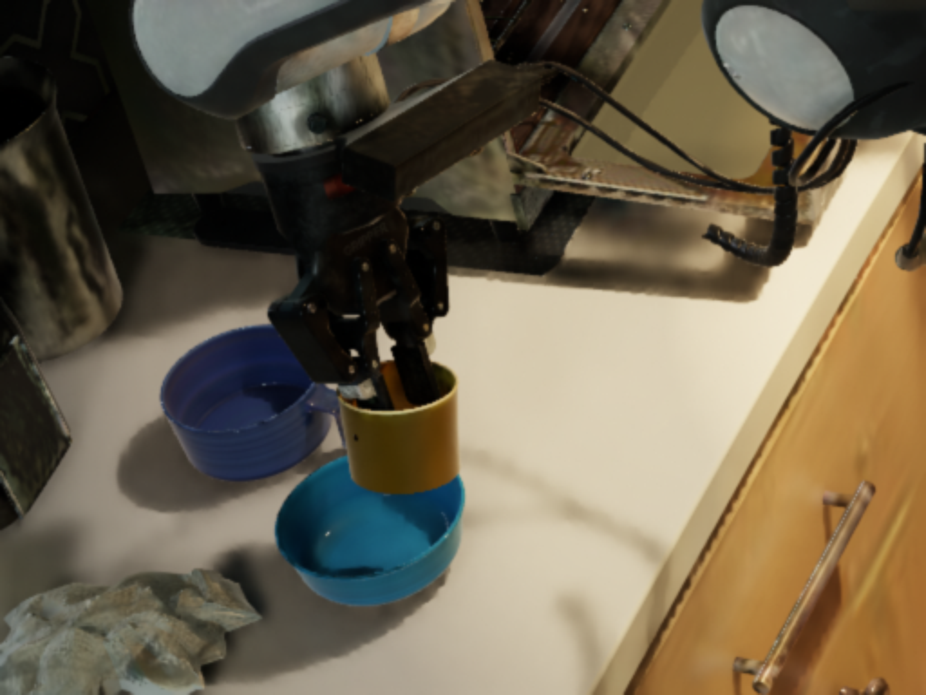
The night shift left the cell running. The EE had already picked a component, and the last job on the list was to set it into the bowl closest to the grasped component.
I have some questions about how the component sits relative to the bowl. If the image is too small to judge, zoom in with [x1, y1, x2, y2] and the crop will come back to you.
[200, 205, 690, 695]
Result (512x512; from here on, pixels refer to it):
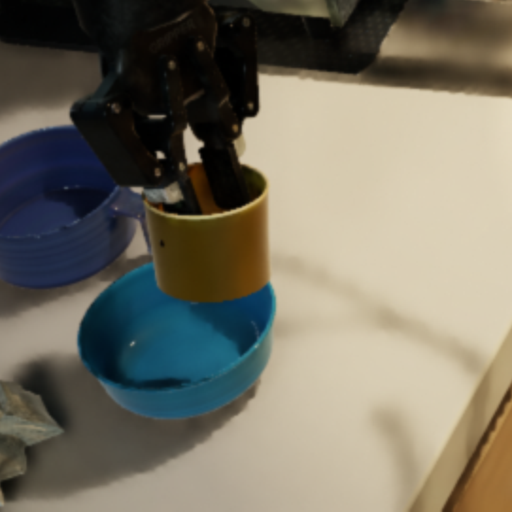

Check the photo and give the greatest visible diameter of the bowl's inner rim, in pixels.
196

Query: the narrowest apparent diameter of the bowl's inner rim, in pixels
124

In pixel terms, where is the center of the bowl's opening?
(175, 319)

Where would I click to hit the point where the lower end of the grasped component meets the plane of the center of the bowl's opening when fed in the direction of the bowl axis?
(230, 330)

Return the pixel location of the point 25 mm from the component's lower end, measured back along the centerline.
(209, 237)

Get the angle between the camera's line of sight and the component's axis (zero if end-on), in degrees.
63

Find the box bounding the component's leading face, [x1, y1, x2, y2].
[156, 250, 271, 304]

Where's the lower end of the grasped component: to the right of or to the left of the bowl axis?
Right

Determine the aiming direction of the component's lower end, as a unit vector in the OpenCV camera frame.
[0.09, 0.90, 0.43]

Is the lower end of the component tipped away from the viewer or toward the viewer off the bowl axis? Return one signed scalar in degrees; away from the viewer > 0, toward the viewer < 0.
-11

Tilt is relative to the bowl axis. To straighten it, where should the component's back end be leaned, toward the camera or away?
It should be leaned toward the camera.

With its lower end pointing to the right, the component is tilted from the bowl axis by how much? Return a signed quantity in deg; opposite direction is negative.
-10

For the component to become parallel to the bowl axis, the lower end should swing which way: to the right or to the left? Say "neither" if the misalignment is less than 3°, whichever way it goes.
Right

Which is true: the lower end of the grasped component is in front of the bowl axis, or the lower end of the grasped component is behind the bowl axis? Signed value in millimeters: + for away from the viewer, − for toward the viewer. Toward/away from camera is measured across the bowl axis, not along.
-24

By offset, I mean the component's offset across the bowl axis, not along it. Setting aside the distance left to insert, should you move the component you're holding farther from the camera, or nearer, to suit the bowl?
Farther

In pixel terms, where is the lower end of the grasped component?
(214, 277)

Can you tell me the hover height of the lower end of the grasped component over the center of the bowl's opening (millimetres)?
41

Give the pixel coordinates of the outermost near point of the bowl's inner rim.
(194, 381)

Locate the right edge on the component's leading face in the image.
(271, 268)
